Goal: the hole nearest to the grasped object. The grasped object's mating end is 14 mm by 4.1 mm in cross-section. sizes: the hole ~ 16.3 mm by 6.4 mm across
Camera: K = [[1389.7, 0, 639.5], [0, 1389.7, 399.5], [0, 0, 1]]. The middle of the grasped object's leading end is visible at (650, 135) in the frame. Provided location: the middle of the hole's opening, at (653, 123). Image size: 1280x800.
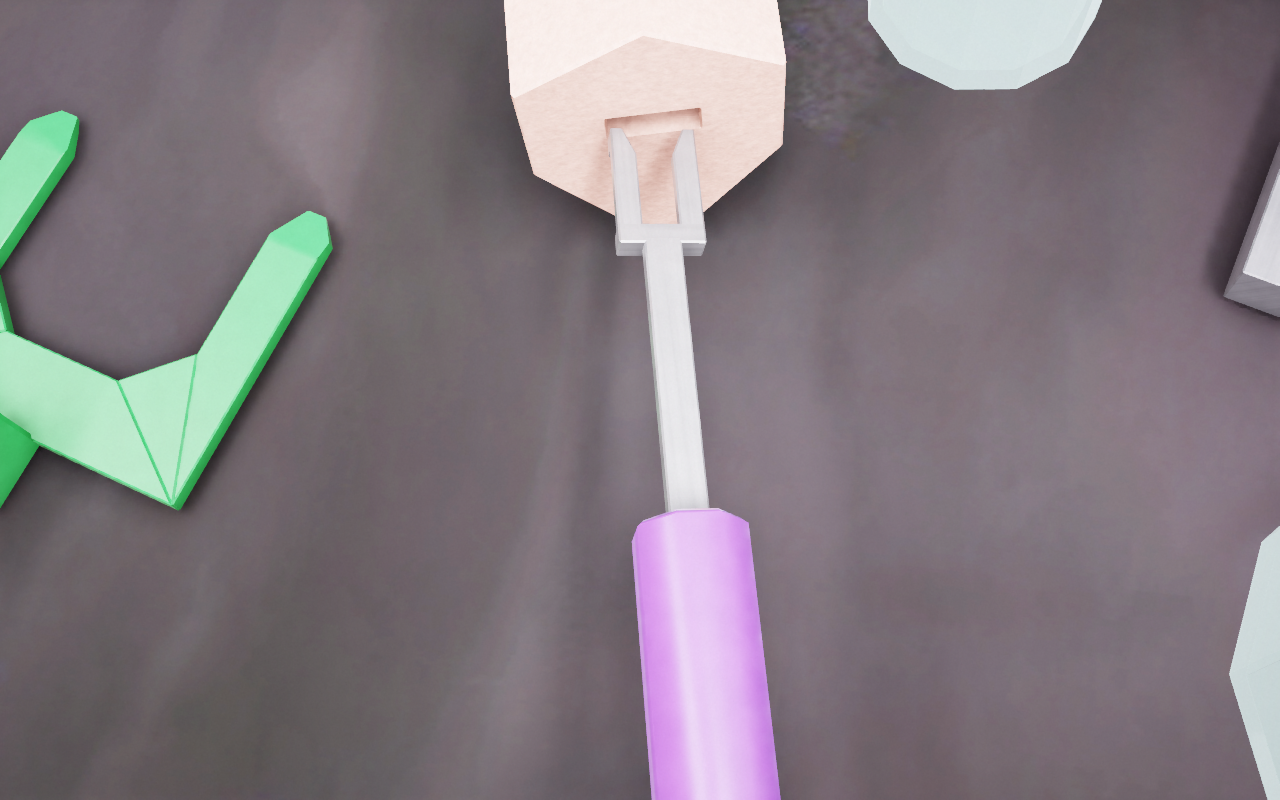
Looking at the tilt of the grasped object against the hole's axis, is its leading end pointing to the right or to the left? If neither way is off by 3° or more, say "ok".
ok

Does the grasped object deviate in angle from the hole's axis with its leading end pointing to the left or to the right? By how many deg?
0.6° right

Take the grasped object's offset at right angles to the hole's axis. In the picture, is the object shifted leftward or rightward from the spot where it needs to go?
It's shifted leftward.

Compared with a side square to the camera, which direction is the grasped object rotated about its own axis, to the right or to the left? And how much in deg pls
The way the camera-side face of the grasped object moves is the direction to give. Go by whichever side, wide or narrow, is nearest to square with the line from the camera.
11.2° right

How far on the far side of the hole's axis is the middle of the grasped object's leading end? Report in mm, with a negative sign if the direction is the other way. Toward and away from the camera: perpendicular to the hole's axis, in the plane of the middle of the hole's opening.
-0.3

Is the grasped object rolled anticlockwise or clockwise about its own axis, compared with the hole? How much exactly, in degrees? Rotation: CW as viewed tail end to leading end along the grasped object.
12.2° clockwise

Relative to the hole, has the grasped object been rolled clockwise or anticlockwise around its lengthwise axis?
Clockwise

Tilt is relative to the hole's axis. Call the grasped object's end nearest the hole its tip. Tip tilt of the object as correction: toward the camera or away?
As correction, the tip should be tilted 4.6° toward the camera.

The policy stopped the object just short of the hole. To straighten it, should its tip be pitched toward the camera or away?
Its tip should be pitched toward the camera.
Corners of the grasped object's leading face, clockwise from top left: (610, 126), (694, 128), (690, 143), (607, 141)
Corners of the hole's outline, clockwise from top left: (603, 119), (701, 107), (702, 127), (606, 139)
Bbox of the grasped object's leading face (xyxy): [607, 126, 694, 143]
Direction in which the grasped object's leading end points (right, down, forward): [-0.08, -0.90, 0.42]
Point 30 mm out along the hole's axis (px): (671, 286)
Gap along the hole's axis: 2.3 mm
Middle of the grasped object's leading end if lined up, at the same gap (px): (654, 135)
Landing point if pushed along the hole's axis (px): (649, 123)
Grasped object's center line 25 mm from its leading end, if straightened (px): (665, 270)
